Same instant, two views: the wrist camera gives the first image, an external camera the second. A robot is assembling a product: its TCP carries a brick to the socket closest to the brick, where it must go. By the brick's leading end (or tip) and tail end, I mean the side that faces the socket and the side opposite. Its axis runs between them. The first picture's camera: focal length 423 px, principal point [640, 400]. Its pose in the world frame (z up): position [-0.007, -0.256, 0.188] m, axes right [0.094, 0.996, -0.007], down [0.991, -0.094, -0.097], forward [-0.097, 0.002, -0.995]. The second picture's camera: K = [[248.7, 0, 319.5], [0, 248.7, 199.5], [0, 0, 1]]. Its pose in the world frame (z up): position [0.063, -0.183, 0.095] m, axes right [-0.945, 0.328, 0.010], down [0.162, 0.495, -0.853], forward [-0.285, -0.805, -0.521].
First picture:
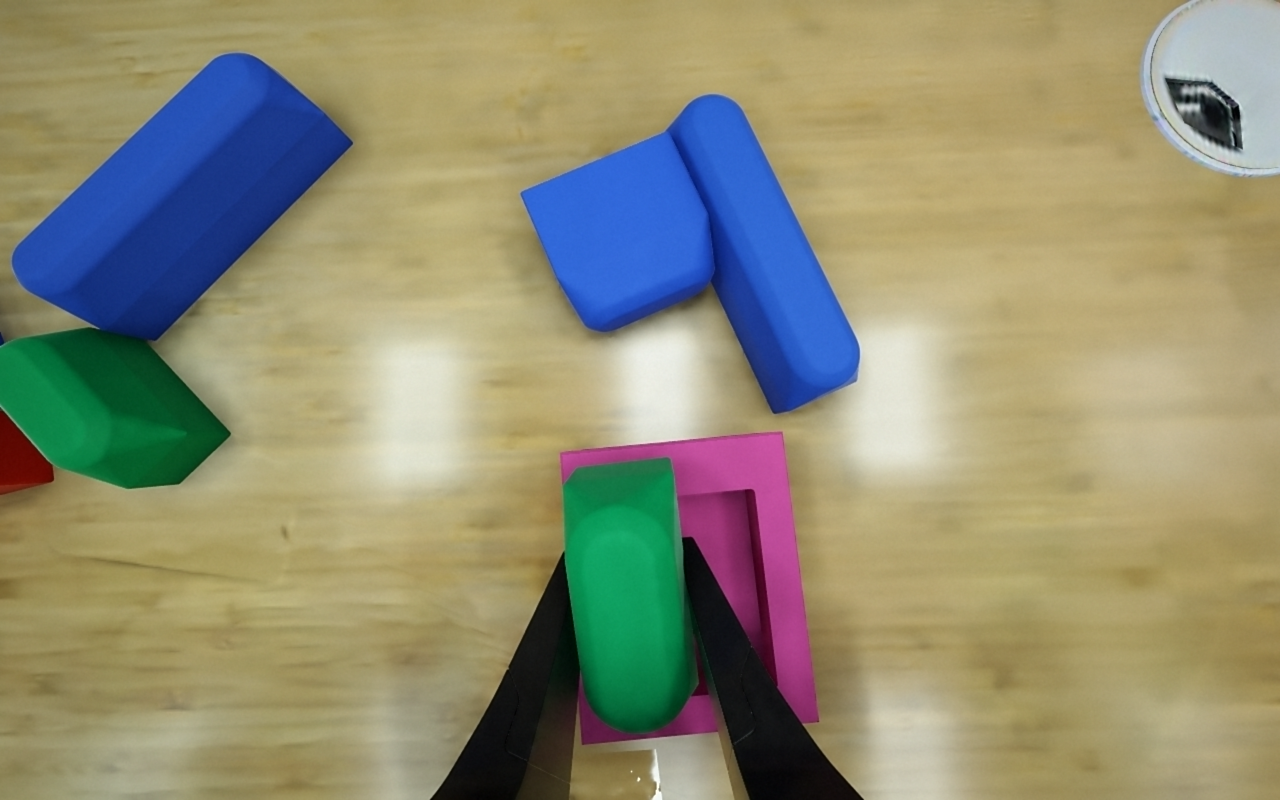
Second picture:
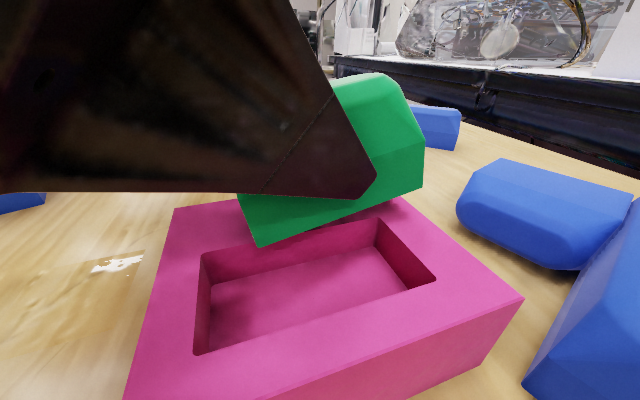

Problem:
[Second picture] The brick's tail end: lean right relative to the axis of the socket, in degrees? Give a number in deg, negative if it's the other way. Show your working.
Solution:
Leading end at [330, 195]
10 mm back along its center line: [326, 173]
If it were straight, that would be at [331, 173]
The difference has a component of 4.7 px left
At about 2.64 px/mm, that's 4.7 / 2.64 = 1.8 mm
Its tail end leans asin(1.8 / 10) = 10° that way, so its leading end points right
Answer: -10
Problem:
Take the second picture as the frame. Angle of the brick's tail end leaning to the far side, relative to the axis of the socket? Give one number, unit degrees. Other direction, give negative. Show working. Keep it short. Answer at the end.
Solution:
Leading end at [330, 195]
10 mm back along its center line: [326, 173]
If it were straight, that would be at [331, 173]
The difference has a component of 0.2 px to the near side
At about 1.13 px/mm, that's 0.2 / 1.13 = 0.2 mm
Its tail end leans asin(0.2 / 10) = 1° that way, so its leading end points to the far side
Answer: -1
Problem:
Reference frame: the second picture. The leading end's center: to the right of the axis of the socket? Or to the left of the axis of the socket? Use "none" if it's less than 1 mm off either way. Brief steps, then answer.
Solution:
Leading end at [330, 195], socket at [313, 266]
Gap along the axis ≈ 7.4 mm
Pushed straight in, it lands at [329, 211]
Its miss has a component of 14.9 px right
Scale that way ≈ 2.75 px/mm
Offset = 14.9 / 2.75 = 5.4 mm
Answer: right
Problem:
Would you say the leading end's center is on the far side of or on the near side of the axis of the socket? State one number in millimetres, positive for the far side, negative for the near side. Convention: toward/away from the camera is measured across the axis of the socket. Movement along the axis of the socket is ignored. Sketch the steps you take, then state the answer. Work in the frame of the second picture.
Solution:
The second picture: leading end at [330, 195], socket at [313, 266]
The first picture: leading end at [634, 556], socket at [716, 590]
Let g be the gap along the axis, d the offset away from the second picture's camera, and s the offset to the right in the second picture
s ≈ 5.4 mm
In the second picture it looks 27.1 mm out along the axis: 0.69 g + 0.72 d - 0.04 s = 27.1
In the first picture it looks -20.2 mm out along the axis: 0.35 g - 0.62 d - 0.7 s = -20.2
Solving: g = 7.5 mm, d = 30.7 mm
Answer: 30.7
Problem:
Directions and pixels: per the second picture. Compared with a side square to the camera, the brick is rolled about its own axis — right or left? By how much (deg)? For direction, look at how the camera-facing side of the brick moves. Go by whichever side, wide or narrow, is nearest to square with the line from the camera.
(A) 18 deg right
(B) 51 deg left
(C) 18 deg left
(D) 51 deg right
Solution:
A
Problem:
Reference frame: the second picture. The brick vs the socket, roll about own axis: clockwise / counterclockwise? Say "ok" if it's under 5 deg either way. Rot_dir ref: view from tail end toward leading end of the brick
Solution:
ok
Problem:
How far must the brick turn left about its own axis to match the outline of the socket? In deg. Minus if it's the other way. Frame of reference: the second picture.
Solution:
1
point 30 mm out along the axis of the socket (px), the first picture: [736, 629]
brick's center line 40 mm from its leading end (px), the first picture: [626, 633]
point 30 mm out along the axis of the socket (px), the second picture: [312, 179]
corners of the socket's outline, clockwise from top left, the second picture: [200, 253], [378, 216], [438, 280], [191, 358]
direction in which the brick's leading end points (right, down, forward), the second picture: [0.17, 0.83, 0.53]
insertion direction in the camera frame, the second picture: [-0.01, 0.85, 0.52]
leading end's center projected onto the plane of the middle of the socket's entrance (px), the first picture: [634, 551]
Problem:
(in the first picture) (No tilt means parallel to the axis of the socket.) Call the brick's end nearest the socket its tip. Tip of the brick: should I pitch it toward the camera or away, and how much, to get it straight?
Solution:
Away, 10°
